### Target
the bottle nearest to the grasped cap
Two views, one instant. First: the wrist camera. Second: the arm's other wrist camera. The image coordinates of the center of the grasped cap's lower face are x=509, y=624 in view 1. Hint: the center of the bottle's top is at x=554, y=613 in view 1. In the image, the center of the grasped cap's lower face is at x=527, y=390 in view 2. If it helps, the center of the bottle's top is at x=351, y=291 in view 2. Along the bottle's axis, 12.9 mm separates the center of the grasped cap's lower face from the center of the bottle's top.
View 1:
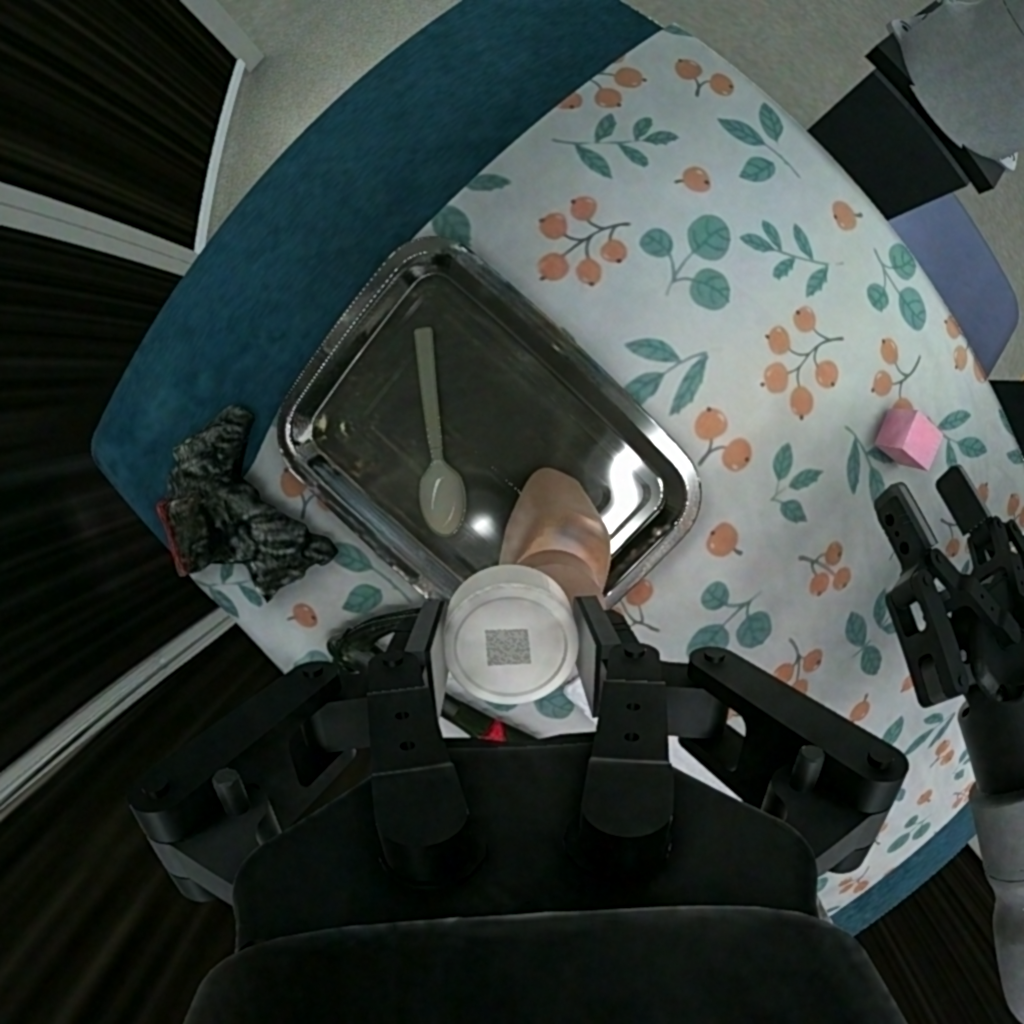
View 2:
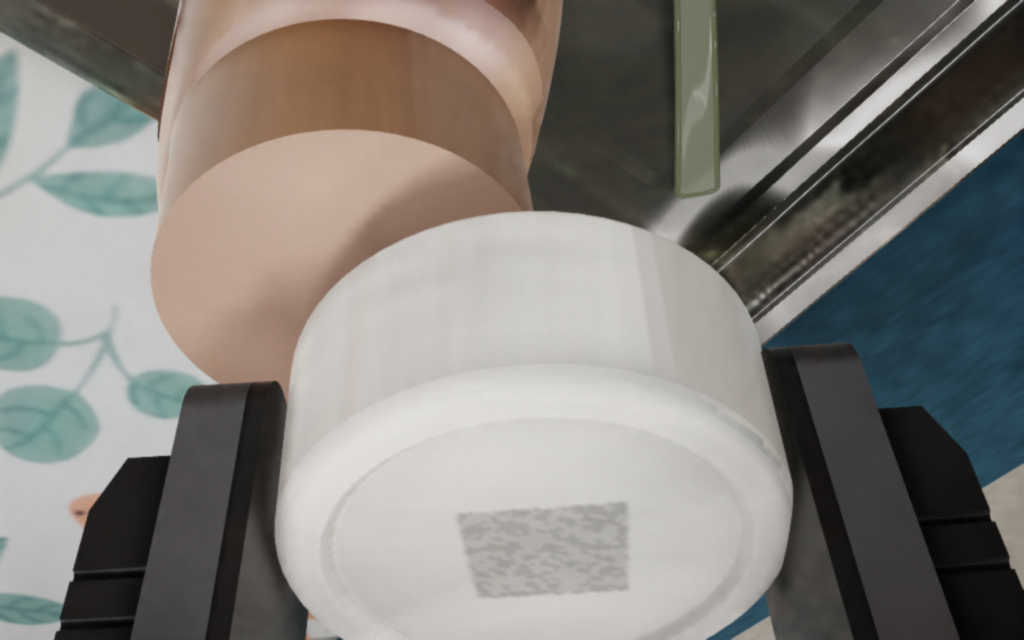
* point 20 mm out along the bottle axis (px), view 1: x=557, y=639
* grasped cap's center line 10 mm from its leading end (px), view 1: x=510, y=637
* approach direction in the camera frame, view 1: [0.03, -0.21, 0.98]
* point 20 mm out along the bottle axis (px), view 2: x=351, y=455
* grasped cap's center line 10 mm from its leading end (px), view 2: x=532, y=479
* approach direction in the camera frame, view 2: [-0.10, -0.69, 0.71]
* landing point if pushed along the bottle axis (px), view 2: x=512, y=291
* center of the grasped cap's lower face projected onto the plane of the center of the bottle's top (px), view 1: x=510, y=608

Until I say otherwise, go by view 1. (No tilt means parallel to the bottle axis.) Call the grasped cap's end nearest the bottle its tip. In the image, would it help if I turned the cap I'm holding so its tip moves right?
Yes

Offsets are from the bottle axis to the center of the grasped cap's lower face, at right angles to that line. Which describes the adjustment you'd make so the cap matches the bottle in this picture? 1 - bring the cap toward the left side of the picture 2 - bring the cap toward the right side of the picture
2

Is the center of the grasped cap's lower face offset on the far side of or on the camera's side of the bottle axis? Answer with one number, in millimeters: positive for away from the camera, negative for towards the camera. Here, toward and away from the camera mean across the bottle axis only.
-2.2

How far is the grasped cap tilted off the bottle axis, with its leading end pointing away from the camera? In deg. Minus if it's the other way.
0
